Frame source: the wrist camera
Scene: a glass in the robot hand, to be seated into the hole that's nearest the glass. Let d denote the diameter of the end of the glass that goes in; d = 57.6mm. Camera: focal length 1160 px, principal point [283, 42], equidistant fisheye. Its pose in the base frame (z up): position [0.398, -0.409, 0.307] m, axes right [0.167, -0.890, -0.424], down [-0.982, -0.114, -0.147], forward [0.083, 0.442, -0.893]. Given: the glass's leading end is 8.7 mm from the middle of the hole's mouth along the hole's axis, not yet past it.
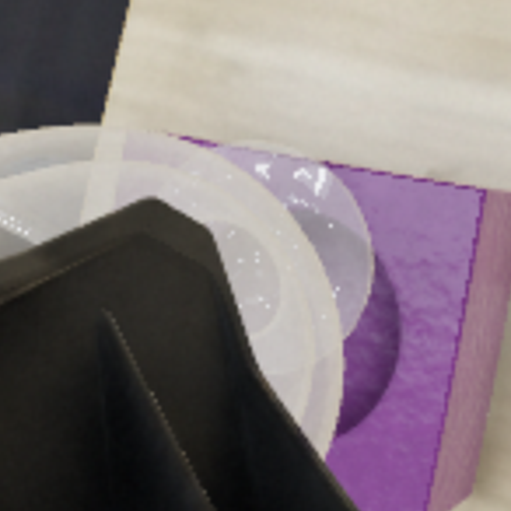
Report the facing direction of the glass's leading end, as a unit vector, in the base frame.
[0.18, 0.16, -0.97]
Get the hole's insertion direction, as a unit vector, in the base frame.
[0.00, 0.00, -1.00]
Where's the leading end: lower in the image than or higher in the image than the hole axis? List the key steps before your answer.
Leading end at [258, 257], hole at [286, 327]
Gap along the axis ≈ 8.7 mm
Pushed straight in, it lands at [273, 256]
Its miss has a component of 72.2 px up in the image
Scale that way ≈ 4.0 px/mm
Offset = 72.2 / 4.0 = 18.0 mm
Answer: Higher
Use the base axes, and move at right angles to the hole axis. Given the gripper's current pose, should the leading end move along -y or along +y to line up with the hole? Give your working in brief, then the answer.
Move down in the image ≈ 18.0 mm, along [-0.95, -0.30, 0.00]
Move farther from the camera ≈ -1.2 mm, along [-0.30, 0.95, 0.00]
y: 18.0 × -0.3 + -1.2 × 0.95 = -6.5 mm
Answer: -y
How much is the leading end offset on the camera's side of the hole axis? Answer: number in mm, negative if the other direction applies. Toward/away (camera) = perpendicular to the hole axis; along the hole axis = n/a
-1.2
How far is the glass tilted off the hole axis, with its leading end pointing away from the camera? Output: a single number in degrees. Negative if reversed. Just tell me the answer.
6
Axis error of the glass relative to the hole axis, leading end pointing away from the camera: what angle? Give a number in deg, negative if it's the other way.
6
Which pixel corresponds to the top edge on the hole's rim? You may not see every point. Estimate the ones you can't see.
[272, 208]
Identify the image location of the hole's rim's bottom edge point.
[299, 446]
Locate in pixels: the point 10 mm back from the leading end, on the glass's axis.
[244, 266]
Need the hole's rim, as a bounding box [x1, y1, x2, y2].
[181, 208, 400, 446]
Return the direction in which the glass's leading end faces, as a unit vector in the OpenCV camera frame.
[0.30, -0.05, 0.95]
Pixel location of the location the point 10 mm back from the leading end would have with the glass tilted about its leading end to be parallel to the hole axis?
[239, 258]
